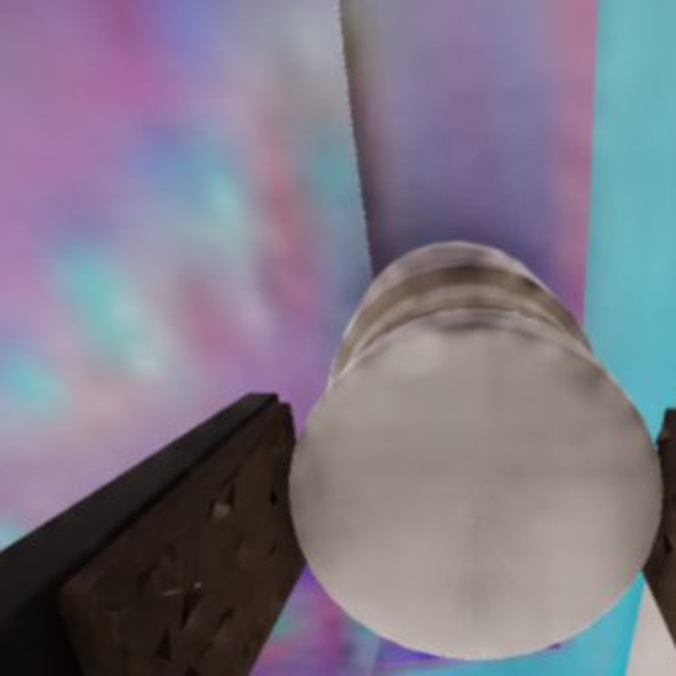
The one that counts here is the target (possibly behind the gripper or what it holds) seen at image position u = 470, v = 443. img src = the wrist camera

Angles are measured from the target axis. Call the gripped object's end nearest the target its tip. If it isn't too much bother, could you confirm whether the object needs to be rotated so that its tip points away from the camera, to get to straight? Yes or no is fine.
No
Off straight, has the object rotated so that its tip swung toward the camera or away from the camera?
Away from the camera
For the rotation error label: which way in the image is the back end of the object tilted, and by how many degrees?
Left, 4°
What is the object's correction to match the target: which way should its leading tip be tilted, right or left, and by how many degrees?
Left, 4 degrees
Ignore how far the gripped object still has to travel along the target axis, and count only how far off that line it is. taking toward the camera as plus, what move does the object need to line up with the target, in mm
+2.2 mm
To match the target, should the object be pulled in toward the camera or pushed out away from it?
Pulled in
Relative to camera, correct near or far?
Near
